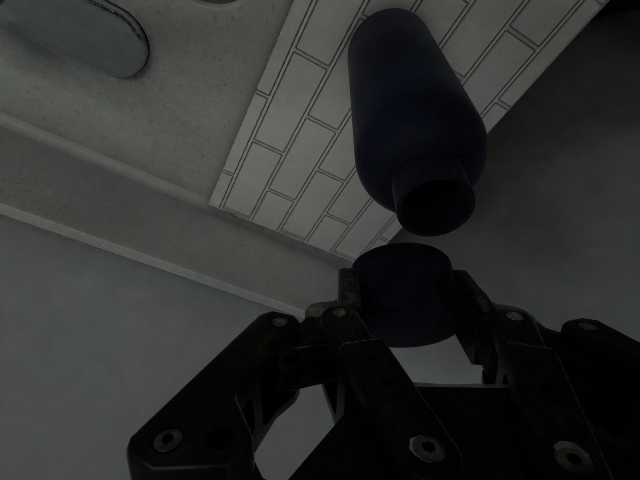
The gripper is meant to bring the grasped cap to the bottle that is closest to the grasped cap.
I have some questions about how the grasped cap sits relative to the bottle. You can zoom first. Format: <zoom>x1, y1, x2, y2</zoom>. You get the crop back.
<zoom>310, 100, 560, 350</zoom>
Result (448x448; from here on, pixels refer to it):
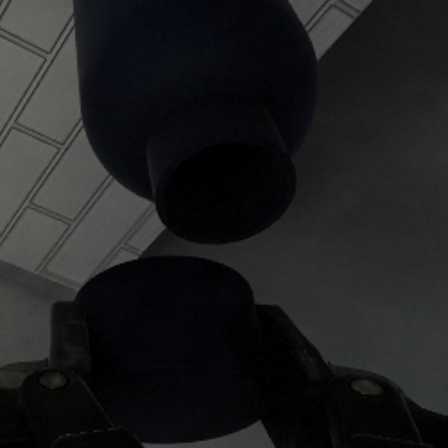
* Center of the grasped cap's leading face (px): x=161, y=303
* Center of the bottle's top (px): x=224, y=193
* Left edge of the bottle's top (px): x=155, y=210
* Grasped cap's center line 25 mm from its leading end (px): x=171, y=401
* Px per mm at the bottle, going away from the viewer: 2.9
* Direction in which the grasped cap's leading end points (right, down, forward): [0.03, -0.81, 0.58]
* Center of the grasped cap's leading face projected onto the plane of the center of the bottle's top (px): x=146, y=218
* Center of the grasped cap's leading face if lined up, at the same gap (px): x=250, y=279

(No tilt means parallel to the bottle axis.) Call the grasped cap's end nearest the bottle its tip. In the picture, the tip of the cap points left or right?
right

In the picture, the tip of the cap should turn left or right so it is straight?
left

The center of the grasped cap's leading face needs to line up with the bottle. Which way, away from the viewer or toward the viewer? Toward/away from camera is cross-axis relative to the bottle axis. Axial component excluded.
Toward

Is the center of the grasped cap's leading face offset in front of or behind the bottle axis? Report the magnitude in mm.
Behind, 2.1 mm

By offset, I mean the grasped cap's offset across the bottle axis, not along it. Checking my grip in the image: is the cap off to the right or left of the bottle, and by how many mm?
Left, 21.2 mm

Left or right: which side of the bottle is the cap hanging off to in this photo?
left

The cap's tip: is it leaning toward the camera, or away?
toward

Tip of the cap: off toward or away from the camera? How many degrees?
Toward, 10.6°
